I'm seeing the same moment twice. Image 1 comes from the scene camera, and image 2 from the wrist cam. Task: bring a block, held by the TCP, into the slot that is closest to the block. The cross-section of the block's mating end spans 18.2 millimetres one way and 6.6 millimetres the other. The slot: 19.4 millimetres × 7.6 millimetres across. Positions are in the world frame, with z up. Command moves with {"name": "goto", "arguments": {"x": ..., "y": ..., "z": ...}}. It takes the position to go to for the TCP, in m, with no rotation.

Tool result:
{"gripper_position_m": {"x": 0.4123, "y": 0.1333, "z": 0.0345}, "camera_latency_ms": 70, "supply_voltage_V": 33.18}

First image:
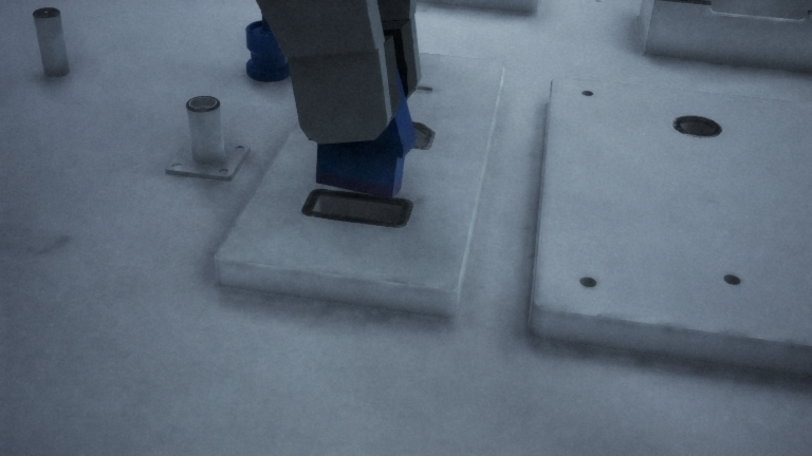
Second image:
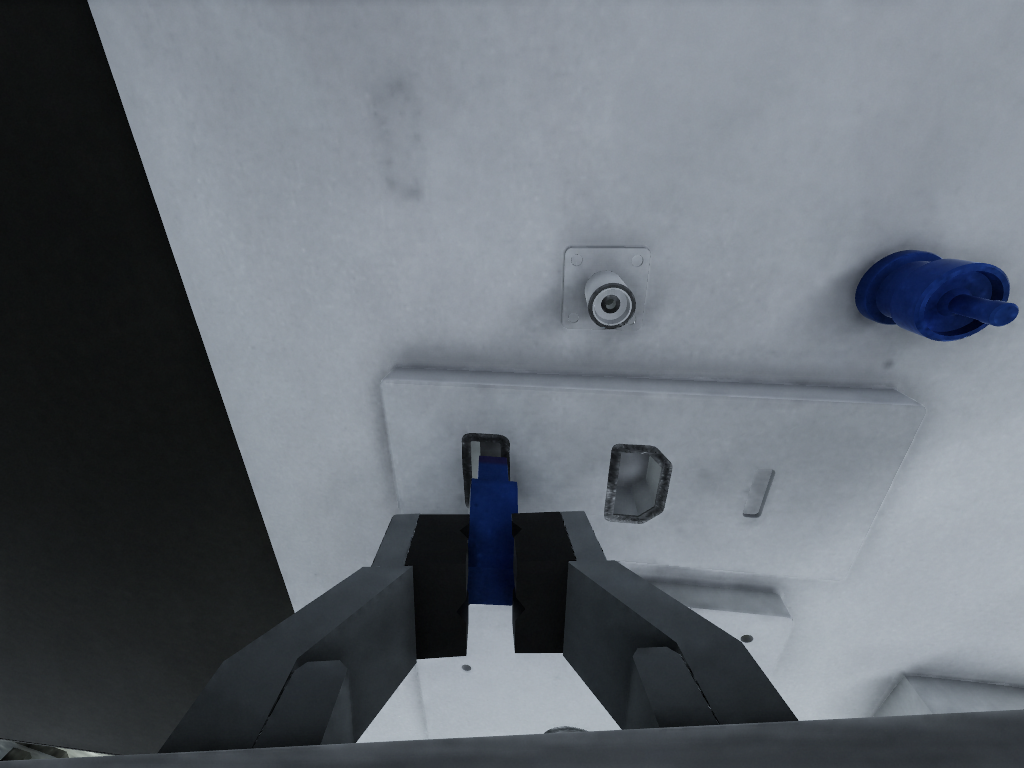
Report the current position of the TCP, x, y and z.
{"x": 0.4123, "y": 0.1333, "z": 0.0345}

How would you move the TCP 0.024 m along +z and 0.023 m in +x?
{"name": "goto", "arguments": {"x": 0.4353, "y": 0.1333, "z": 0.0585}}

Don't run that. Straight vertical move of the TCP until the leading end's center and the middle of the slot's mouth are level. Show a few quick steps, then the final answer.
Now at {"x": 0.4123, "y": 0.1333, "z": 0.0345}
Move by {"x": 0.0000, "y": 0.0000, "z": -0.0048}
x: 0.4123 + 0.0000 = 0.4123
y: 0.1333 + 0.0000 = 0.1333
z: 0.0345 - 0.0048 = 0.0297
=> {"name": "goto", "arguments": {"x": 0.4123, "y": 0.1333, "z": 0.0297}}
